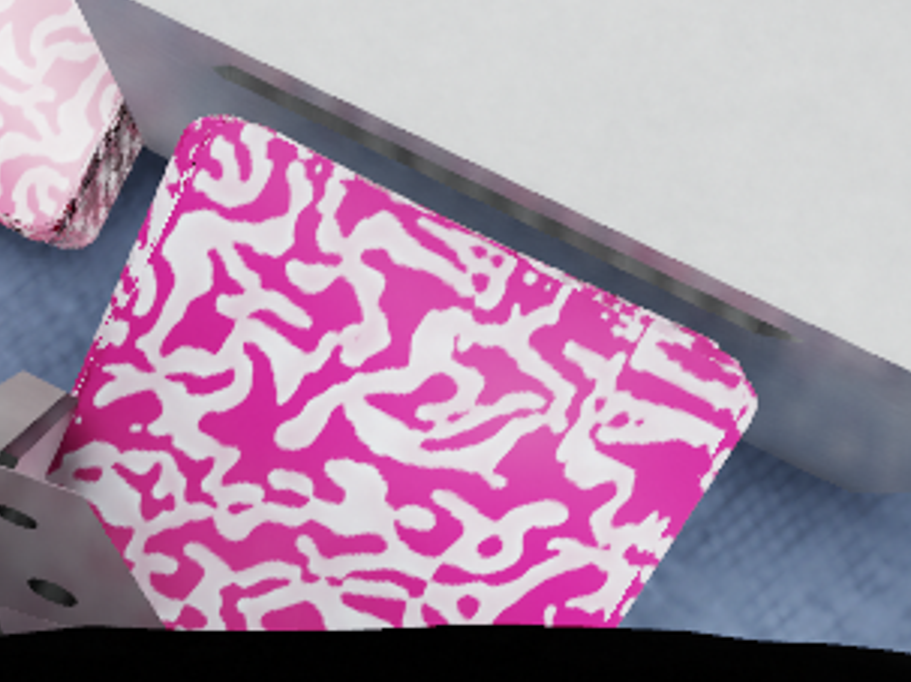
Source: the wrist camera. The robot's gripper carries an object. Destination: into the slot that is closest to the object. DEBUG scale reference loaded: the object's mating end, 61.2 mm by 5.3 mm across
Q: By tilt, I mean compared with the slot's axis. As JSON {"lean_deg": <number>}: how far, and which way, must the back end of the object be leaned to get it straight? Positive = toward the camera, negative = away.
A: {"lean_deg": 21}
